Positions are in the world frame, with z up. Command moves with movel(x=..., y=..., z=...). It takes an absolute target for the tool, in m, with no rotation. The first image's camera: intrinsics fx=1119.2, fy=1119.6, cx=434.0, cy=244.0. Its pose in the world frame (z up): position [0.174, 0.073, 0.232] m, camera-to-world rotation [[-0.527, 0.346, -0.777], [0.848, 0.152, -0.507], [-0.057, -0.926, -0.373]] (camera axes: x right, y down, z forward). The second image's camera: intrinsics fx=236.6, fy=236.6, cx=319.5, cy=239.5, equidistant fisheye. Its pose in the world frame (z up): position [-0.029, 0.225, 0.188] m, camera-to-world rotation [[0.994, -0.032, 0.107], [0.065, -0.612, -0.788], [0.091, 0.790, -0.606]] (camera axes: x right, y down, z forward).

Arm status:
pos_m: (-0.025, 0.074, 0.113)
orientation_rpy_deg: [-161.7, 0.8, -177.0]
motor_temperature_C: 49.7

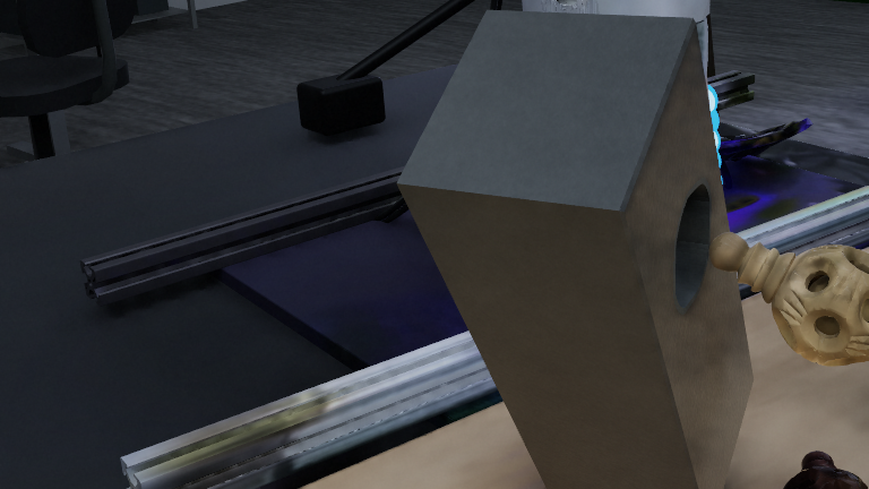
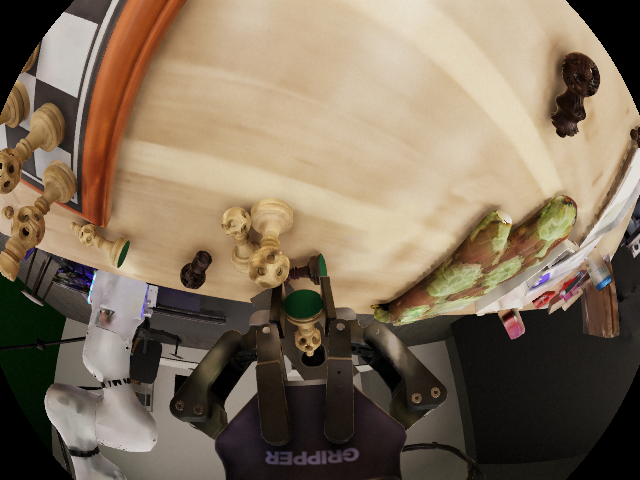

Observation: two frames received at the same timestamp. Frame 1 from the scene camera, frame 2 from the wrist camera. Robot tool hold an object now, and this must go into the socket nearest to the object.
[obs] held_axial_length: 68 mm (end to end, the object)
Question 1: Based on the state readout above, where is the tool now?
(-0.025, 0.074, 0.113)
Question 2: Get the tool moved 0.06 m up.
movel(x=-0.025, y=0.074, z=0.173)
